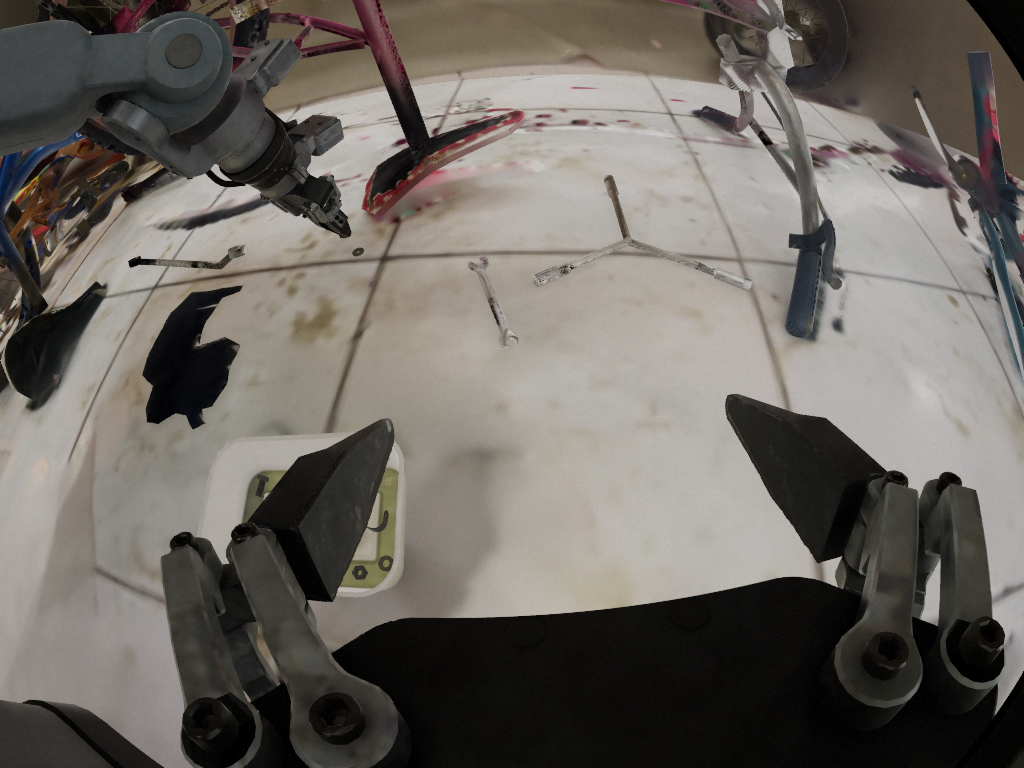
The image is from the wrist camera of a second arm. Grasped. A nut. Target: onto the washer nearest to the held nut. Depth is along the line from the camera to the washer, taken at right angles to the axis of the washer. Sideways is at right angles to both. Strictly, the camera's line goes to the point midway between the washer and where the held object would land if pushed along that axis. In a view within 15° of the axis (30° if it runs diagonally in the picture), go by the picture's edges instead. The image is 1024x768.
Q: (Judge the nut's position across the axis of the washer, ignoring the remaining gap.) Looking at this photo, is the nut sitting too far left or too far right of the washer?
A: It's sitting too far left.
